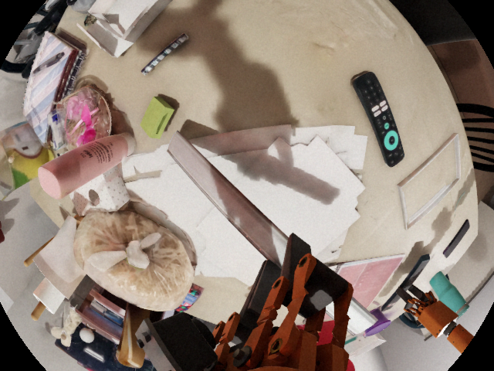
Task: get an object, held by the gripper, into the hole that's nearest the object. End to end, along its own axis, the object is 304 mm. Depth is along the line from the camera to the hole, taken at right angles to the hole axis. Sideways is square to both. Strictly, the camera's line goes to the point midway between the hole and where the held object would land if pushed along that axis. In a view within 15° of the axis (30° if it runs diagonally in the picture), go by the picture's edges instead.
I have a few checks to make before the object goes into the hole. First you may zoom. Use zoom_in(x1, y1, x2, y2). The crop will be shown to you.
zoom_in(120, 100, 230, 210)
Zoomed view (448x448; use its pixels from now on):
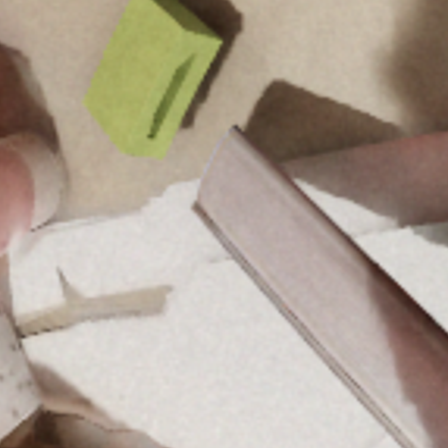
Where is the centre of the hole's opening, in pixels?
[169, 96]
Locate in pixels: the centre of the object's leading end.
[210, 166]
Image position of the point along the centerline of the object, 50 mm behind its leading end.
[296, 259]
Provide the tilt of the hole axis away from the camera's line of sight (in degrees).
40°
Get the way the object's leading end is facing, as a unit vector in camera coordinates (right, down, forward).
[-0.69, -0.64, 0.33]
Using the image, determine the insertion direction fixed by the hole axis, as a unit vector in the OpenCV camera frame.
[-0.70, -0.64, 0.30]
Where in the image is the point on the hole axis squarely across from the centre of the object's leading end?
[210, 139]
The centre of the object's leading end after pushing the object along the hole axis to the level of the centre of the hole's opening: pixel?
[169, 122]
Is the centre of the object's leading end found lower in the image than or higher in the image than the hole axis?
Lower
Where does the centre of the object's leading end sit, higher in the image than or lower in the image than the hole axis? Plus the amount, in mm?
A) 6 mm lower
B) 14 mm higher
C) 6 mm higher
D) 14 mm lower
A
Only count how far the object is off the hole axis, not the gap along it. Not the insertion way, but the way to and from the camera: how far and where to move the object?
9 mm closer to the camera
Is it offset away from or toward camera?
Away
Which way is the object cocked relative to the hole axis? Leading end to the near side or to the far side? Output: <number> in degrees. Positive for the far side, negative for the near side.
2
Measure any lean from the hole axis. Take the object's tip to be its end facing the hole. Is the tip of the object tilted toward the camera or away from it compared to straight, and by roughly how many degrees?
Away from the camera, 2°
